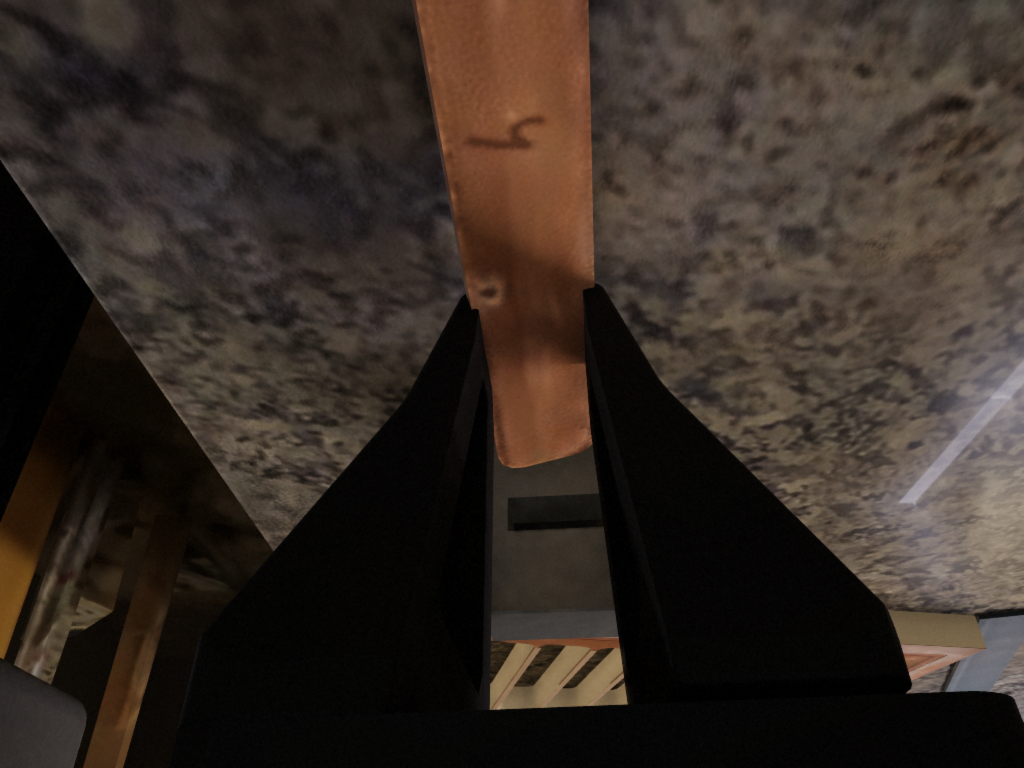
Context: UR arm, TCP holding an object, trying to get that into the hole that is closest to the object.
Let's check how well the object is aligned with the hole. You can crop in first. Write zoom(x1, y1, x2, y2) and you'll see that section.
zoom(210, 160, 670, 620)
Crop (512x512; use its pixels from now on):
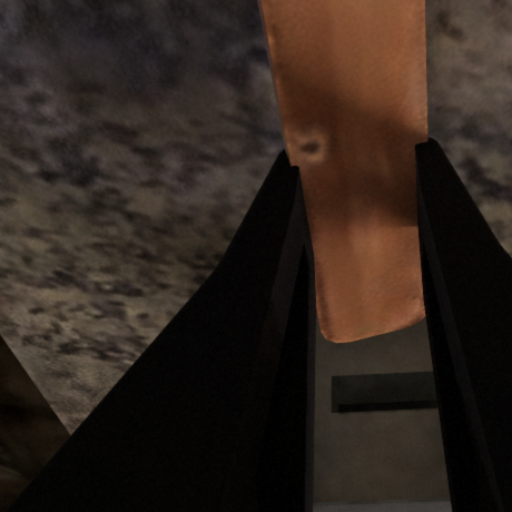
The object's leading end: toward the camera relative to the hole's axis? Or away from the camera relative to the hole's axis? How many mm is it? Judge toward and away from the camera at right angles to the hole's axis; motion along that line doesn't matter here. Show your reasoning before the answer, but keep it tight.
Leading end at (373, 322), hole at (384, 391)
Gap along the axis ≈ 30.7 mm
Pushed straight in, it lands at (383, 393)
Its miss has a component of 1.8 px toward the camera
Scale that way ≈ 4.23 px/mm
Offset = 1.8 / 4.23 = 0.4 mm
Answer: toward, 0.4 mm
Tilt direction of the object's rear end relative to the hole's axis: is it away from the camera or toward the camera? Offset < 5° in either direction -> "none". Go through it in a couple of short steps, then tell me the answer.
Leading end at (373, 322)
50 mm back along its center line: (351, 109)
If it were straight, that would be at (349, 141)
The difference has a component of 33.2 px away from the camera
At about 5.18 px/mm, that's 33.2 / 5.18 = 6.4 mm
Its rear end leans asin(6.4 / 50) = 7° that way, so its leading end points toward the camera
Answer: away
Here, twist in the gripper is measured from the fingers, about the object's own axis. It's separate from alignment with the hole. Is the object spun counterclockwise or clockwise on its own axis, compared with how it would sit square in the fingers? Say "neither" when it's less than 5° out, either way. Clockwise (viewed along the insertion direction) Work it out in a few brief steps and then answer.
Across its leading end, its midline runs from (329, 333) to (418, 311)
Square in the fingers, that would run from (327, 325) to (420, 319)
So it's rolled about 13° counterclockwise
Answer: counterclockwise
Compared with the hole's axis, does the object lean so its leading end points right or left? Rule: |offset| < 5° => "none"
none
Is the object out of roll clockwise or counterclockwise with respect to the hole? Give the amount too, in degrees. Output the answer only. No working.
counterclockwise, 14°
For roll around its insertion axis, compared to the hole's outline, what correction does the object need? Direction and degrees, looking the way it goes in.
Clockwise 14°
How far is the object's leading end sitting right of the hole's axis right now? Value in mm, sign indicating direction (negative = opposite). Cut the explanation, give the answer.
-0.4
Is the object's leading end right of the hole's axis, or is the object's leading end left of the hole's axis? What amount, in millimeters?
left, 0.4 mm
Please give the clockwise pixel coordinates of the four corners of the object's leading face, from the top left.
(325, 321), (413, 299), (423, 323), (332, 346)
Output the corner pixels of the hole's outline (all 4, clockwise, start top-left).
(331, 376), (437, 370), (440, 408), (331, 413)
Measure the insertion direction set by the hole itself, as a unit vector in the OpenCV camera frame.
[0.10, 0.57, 0.81]
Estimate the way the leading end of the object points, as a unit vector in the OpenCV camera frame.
[0.10, 0.67, 0.73]
